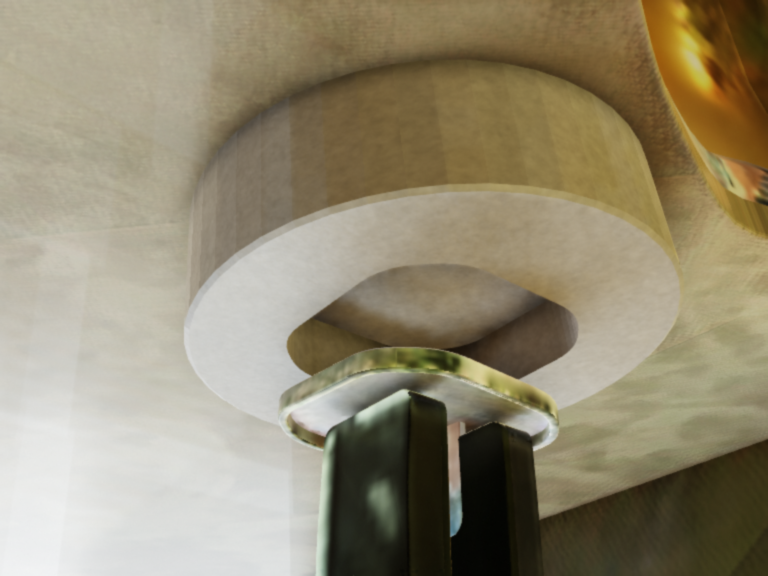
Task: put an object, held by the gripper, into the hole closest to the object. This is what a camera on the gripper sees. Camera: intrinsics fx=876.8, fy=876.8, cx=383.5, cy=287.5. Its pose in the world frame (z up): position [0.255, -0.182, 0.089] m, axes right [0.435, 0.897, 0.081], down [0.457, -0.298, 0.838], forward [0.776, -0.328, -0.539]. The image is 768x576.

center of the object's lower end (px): (419, 408)
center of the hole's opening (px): (434, 344)
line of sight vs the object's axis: 66.6 deg
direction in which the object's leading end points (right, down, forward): [0.01, -0.85, 0.52]
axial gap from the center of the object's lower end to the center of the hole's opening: 8.9 mm
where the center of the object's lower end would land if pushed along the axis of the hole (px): (413, 358)
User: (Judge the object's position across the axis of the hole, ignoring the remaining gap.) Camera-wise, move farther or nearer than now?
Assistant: Nearer
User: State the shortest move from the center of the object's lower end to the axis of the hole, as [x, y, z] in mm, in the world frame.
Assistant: [-2.4, 4.7, 0.0]
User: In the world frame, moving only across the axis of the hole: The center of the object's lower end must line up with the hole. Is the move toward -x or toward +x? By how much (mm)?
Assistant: -x, 2.4 mm
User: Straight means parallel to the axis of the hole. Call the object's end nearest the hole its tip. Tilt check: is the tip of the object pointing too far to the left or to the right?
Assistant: right
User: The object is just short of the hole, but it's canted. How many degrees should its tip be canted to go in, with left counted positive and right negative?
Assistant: +5.6°
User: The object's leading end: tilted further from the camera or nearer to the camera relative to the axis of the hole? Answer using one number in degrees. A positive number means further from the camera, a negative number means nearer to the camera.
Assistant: -1.0
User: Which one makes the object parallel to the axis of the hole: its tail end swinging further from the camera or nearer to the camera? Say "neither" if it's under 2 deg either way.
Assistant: neither
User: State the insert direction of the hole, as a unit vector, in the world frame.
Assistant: [0.00, 0.00, -1.00]
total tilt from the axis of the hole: 5.7 deg
